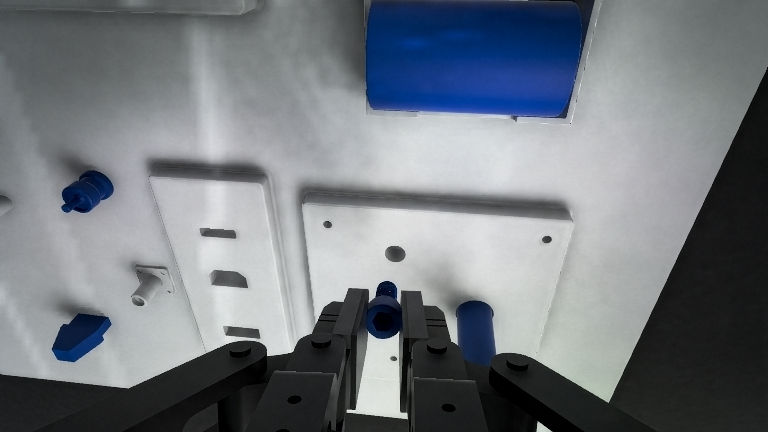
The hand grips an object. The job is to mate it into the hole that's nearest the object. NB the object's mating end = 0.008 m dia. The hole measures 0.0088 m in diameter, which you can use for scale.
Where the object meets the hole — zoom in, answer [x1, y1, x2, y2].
[280, 220, 430, 370]
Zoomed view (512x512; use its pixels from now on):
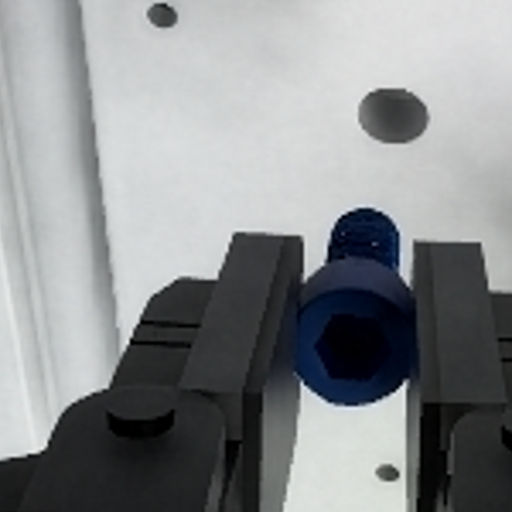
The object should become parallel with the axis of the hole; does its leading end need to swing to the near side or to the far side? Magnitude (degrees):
22° to the near side
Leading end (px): (364, 240)
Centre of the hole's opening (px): (392, 116)
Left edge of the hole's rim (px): (357, 110)
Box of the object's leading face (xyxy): [329, 206, 400, 273]
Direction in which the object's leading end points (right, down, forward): [0.05, -0.21, 0.98]
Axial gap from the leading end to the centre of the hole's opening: 23 mm
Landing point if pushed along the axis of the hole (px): (384, 115)
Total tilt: 22°
